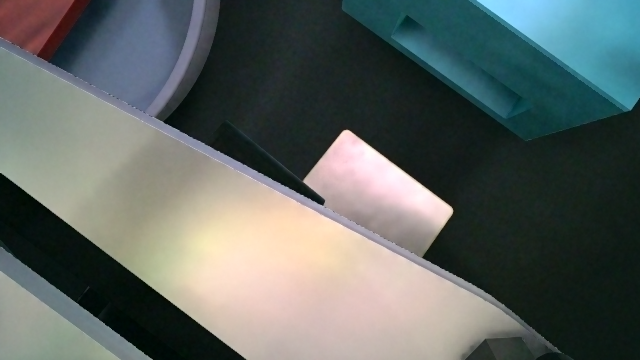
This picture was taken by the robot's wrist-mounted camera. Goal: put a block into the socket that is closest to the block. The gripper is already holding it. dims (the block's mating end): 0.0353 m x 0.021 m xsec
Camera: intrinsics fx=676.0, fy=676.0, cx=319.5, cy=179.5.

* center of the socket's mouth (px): [457, 69]
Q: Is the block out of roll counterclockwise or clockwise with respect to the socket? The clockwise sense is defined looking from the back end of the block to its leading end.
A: counterclockwise
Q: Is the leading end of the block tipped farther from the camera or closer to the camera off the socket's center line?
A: farther
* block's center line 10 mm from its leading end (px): [371, 204]
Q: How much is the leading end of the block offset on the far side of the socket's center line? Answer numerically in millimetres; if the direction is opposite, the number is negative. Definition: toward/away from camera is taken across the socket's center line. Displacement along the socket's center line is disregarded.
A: 0
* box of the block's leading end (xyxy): [337, 125, 456, 221]
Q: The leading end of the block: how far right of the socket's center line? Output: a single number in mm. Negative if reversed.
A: 3
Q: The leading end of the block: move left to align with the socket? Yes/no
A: yes
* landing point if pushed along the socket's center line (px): [465, 75]
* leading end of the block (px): [393, 176]
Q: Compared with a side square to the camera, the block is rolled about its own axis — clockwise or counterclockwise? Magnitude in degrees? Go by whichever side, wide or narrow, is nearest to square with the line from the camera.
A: clockwise, 1.7°
